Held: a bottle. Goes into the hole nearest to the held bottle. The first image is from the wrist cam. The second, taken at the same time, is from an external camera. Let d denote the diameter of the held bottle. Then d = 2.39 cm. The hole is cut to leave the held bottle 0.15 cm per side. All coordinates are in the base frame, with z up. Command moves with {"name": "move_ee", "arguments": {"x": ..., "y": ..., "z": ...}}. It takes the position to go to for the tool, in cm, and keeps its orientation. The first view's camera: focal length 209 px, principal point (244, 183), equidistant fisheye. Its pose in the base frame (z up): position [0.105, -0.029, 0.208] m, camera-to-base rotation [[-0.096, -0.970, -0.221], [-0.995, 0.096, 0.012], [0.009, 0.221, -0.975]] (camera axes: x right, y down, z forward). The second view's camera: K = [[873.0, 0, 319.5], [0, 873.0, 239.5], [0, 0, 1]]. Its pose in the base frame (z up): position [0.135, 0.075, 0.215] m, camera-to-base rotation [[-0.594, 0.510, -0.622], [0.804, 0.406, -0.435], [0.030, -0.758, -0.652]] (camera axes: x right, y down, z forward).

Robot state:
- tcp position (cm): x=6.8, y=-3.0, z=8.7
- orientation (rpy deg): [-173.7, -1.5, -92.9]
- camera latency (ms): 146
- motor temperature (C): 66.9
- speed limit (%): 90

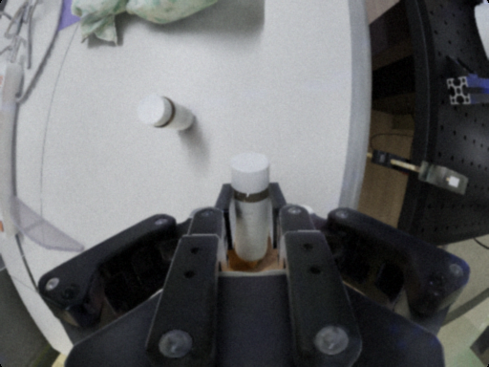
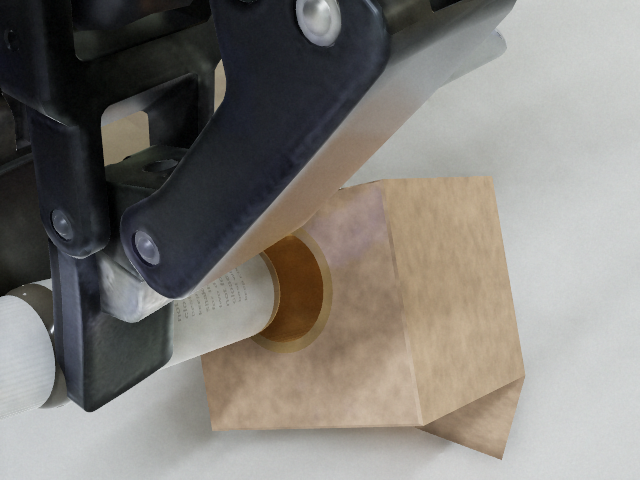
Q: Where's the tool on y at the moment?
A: -3.0 cm
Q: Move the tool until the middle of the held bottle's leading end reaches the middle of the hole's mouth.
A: {"name": "move_ee", "arguments": {"x": 6.5, "y": -2.2, "z": 8.9}}
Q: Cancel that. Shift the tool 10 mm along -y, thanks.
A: {"name": "move_ee", "arguments": {"x": 6.8, "y": -4.0, "z": 8.7}}
